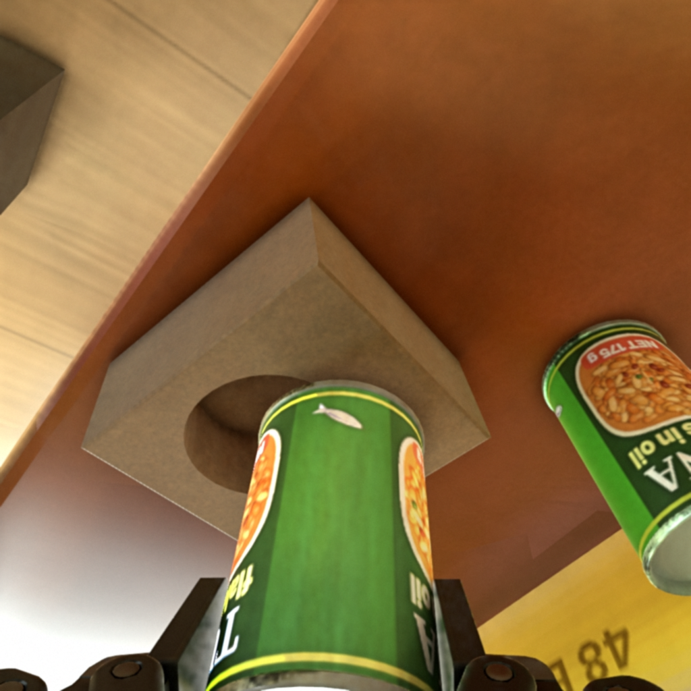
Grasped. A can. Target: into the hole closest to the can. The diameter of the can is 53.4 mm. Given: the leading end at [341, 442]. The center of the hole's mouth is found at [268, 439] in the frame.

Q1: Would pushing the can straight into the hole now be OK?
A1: No. Swing the can's back end 9° right, pivoting on its leading end. Move the can 24 mm left and 1 mm away from the camera. Then slide it straight in.
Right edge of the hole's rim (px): [351, 432]
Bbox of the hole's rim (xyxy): [184, 374, 351, 495]
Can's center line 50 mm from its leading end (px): [332, 581]
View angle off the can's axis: 45°
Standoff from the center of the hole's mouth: 5 mm
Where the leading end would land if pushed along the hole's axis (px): [340, 432]
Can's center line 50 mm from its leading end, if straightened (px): [361, 579]
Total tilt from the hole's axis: 9°
